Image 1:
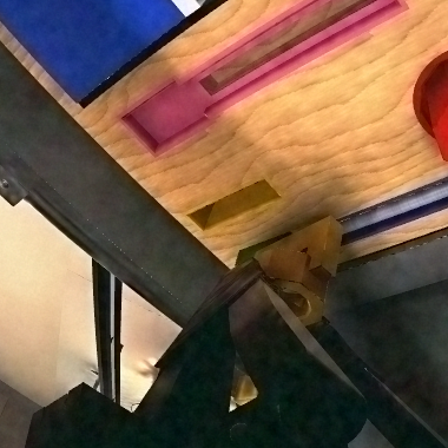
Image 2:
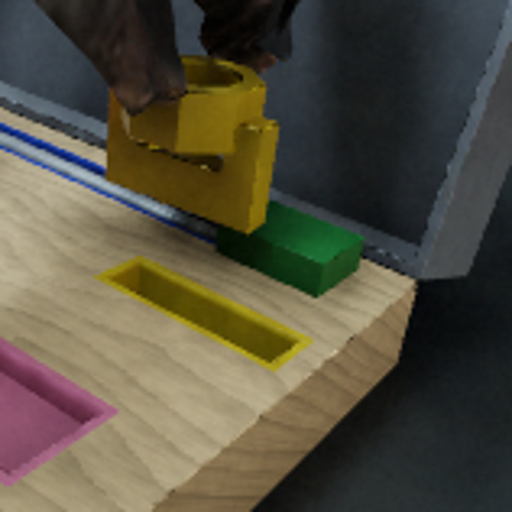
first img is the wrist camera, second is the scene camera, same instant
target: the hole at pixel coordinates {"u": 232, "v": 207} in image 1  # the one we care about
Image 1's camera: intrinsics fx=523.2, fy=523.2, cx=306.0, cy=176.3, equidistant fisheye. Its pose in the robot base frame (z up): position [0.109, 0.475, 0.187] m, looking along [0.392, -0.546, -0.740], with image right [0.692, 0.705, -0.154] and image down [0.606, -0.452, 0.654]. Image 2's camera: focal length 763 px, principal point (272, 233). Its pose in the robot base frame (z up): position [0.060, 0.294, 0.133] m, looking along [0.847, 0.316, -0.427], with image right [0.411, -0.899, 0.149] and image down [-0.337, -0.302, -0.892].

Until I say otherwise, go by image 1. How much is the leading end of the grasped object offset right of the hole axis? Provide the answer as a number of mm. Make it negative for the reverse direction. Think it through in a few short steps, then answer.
Leading end at (297, 240), hole at (232, 207)
Gap along the axis ≈ 9.9 mm
Pushed straight in, it lands at (302, 219)
Its miss has a component of 71.0 px right
Scale that way ≈ 2.76 px/mm
Offset = 71.0 / 2.76 = 25.7 mm
=> 25.7

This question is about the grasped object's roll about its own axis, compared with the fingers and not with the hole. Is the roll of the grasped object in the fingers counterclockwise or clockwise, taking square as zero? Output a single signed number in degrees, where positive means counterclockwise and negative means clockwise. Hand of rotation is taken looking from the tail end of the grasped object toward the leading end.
5

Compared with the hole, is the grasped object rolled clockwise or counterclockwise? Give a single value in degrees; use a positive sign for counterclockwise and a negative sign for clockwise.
6
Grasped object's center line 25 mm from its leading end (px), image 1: (283, 297)
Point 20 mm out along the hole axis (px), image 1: (217, 247)
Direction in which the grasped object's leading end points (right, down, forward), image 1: [0.17, -0.64, 0.75]
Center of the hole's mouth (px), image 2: (200, 307)
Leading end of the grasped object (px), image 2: (182, 201)
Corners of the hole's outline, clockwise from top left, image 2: (106, 277), (140, 261), (300, 340), (271, 362)
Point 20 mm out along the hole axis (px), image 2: (212, 211)
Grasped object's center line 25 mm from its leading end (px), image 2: (194, 86)
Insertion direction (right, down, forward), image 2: [-0.15, 0.89, 0.43]
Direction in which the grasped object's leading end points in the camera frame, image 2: [-0.14, 0.88, 0.44]
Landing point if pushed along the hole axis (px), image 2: (178, 243)

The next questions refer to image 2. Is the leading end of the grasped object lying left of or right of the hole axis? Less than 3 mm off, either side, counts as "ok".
Left

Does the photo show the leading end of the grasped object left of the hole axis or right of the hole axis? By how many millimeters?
Left, 5.9 mm
